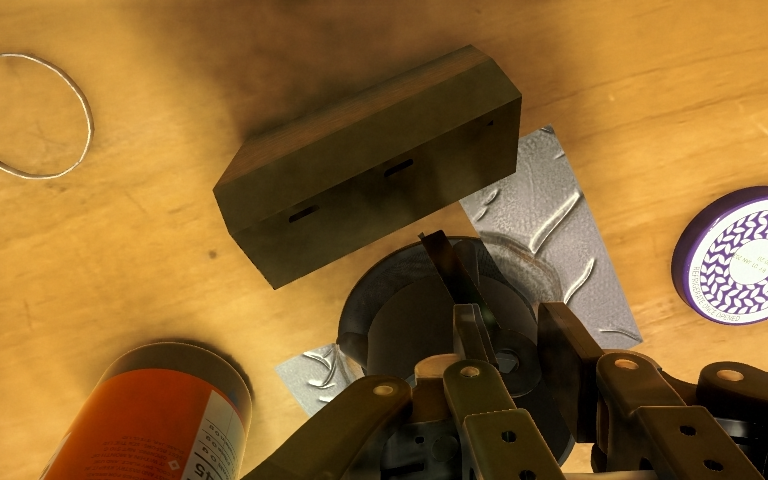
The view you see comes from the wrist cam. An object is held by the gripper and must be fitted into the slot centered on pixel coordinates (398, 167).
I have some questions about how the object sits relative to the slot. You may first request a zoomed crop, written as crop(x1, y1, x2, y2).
crop(310, 140, 500, 330)
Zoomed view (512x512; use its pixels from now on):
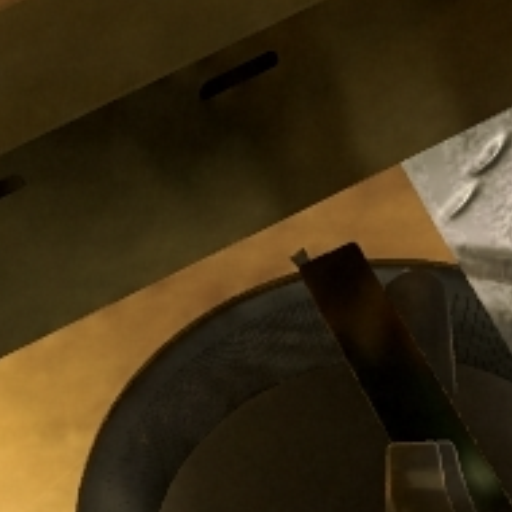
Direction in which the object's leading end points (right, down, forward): [-0.43, -0.79, 0.44]
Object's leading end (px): (325, 253)
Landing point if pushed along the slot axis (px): (266, 154)
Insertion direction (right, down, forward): [-0.42, -0.77, 0.48]
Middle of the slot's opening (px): (238, 75)

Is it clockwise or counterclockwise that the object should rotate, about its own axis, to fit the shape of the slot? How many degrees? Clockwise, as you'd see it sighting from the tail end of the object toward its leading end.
6° counterclockwise

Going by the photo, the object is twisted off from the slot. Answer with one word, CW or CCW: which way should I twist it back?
CCW

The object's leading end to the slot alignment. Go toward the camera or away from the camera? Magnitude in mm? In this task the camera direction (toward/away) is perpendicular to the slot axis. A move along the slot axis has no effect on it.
18.4 mm toward

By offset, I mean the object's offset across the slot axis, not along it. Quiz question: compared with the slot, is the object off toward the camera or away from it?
Away from it
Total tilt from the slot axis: 3°
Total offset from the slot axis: 18.5 mm
